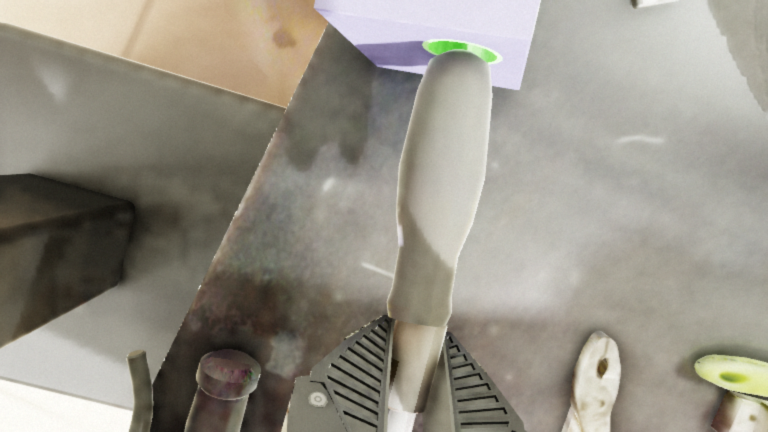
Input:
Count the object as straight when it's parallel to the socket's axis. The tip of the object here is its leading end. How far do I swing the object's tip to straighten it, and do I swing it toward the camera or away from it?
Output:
12.9°, toward the camera
